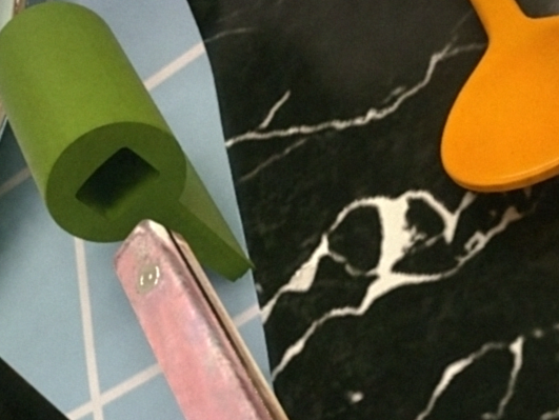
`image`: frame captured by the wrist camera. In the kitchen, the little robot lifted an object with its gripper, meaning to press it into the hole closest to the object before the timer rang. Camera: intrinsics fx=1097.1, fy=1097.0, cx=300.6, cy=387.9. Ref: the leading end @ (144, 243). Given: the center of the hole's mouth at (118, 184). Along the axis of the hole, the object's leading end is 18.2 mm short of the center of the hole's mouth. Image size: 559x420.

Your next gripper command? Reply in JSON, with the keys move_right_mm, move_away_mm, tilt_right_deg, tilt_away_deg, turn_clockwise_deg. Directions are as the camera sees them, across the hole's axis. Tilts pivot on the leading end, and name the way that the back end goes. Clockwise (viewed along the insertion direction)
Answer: {"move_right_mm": 0.7, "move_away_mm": 0.3, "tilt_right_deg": 0, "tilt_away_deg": 0, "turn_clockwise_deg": 9}
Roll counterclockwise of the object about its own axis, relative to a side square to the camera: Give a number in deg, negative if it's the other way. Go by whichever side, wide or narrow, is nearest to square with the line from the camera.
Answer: 30.7
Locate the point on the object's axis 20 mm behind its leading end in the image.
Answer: (181, 314)
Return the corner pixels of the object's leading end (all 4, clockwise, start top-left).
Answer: (143, 212), (180, 230), (145, 273), (108, 257)
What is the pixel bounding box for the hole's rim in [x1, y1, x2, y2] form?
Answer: [70, 143, 164, 224]
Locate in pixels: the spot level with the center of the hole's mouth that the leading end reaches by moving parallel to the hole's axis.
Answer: (114, 185)
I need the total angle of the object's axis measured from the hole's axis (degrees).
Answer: 0.6 deg
